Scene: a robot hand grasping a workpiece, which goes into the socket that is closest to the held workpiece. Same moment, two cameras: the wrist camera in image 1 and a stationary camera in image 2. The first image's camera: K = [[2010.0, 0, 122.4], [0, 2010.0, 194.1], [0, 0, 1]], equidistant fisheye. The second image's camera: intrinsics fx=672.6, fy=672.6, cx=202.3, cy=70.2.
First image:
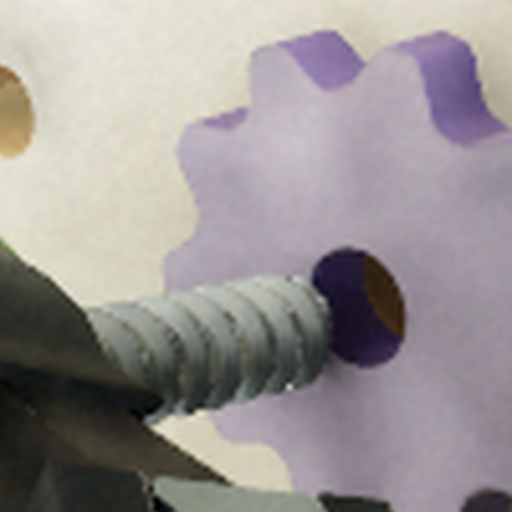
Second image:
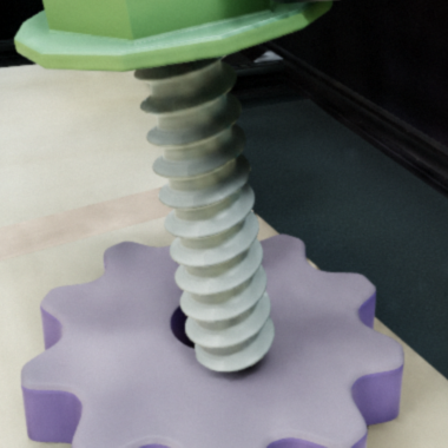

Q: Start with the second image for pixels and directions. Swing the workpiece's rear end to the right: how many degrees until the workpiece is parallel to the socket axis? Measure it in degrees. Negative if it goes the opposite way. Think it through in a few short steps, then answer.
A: Leading end at [234, 346]
30 mm back along its center line: [199, 144]
If it were straight, that would be at [233, 140]
The difference has a component of 34.1 px to the left
At about 8.36 px/mm, that's 34.1 / 8.36 = 4.1 mm
Its rear end leans asin(4.1 / 30) = 8° that way, so its leading end points to the right
=> 8
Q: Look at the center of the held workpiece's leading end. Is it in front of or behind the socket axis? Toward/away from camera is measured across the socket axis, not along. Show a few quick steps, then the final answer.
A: The second image: leading end at [234, 346], socket at [212, 320]
The first image: leading end at [296, 330], socket at [356, 308]
Let g be the gap along the axis, d the offset away from the second image's camera, and s the offset to the right in the second image
s ≈ 3.1 mm
In the second image it looks -3.2 mm out along the axis: 0.78 g + 0.62 d - 0.01 s = -3.2
In the first image it looks 6.3 mm out along the axis: 0.68 g - 0.65 d + 0.34 s = 6.3
Solving: g = 1.3 mm, d = -6.7 mm
=> In front
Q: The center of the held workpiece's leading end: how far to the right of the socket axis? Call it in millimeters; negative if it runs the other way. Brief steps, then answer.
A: Leading end at [234, 346], socket at [212, 320]
Gap along the axis ≈ 1.3 mm
Pushed straight in, it lands at [235, 354]
Its miss has a component of 22.2 px to the right
Scale that way ≈ 7.19 px/mm
Offset = 22.2 / 7.19 = 3.1 mm
=> 3.1
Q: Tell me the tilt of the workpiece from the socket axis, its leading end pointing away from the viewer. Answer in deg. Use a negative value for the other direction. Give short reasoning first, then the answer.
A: If it were straight, the workpiece would be seen about 50° from end-on
It's seen about 49° from end-on
Its rear end leans 50 - 49 = 1° toward the viewer, so its leading end points away from the viewer
=> 1
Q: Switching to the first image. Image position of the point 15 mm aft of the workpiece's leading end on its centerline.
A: [190, 352]
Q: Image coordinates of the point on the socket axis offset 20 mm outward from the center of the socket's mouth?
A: [217, 368]
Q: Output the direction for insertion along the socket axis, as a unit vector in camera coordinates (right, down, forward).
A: [0.70, -0.23, 0.67]
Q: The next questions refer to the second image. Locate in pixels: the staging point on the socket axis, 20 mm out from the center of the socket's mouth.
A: [210, 196]
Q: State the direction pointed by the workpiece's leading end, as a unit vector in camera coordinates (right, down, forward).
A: [0.16, 0.93, 0.32]
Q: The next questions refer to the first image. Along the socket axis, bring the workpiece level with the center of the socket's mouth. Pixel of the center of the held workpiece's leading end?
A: [304, 326]
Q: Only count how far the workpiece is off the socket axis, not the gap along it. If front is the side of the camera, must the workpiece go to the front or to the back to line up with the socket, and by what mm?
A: To the front, 7.4 mm.
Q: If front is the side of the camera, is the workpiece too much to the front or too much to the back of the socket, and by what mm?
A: Too much to the back, 7.4 mm.
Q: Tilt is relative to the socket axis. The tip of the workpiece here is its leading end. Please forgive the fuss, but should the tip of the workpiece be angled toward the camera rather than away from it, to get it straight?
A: Yes
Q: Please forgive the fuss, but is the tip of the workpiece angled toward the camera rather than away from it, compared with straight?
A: No
